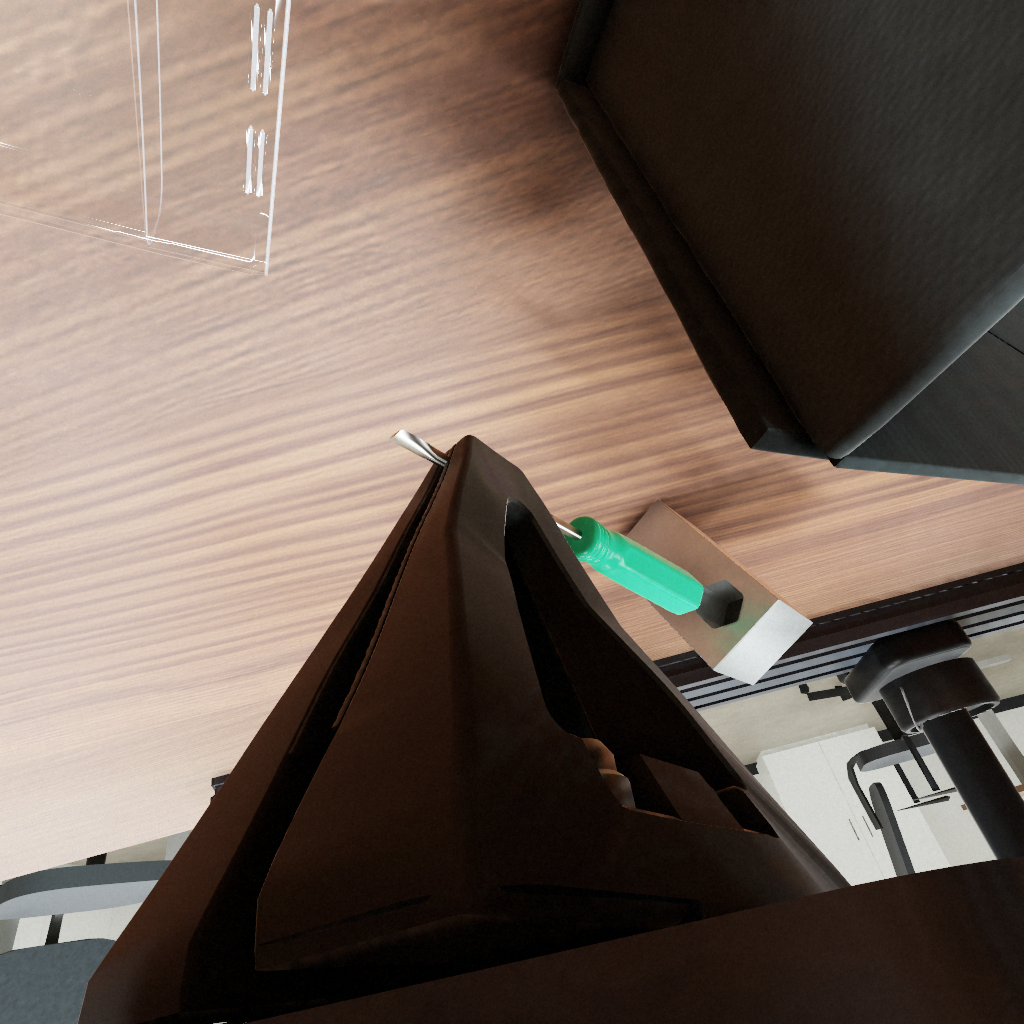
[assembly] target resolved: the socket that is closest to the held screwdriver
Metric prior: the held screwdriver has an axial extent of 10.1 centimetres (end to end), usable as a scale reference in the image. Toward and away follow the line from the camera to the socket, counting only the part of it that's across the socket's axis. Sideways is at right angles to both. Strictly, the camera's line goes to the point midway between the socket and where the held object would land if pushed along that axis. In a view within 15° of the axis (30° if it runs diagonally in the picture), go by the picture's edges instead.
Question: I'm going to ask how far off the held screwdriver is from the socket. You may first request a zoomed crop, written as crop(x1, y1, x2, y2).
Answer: crop(590, 490, 790, 690)
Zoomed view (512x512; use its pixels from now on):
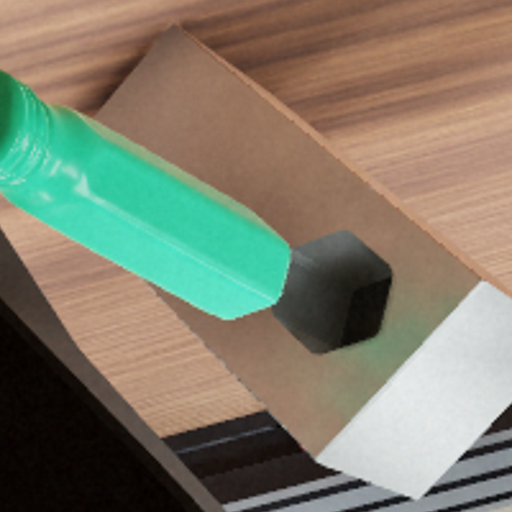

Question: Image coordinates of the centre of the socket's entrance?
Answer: [330, 291]

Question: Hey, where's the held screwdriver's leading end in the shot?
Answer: [249, 272]

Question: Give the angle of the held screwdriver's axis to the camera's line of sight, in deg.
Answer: 29

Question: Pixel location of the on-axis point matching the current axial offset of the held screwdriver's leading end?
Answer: [274, 259]

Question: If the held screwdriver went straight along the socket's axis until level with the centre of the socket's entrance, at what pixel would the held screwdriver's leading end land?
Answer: [307, 302]

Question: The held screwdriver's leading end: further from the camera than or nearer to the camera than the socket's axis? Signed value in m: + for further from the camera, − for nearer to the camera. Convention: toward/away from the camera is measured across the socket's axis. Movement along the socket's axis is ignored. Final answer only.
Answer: +0.0017

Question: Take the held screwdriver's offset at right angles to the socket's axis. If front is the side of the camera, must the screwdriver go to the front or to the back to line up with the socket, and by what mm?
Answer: To the front, 1.7 mm.

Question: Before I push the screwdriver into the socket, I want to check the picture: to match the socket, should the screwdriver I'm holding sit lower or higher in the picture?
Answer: higher

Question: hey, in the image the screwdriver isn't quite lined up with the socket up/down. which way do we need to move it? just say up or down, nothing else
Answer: up

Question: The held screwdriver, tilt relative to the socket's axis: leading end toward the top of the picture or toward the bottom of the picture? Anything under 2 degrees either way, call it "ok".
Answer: ok

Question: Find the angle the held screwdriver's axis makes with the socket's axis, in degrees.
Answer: 1
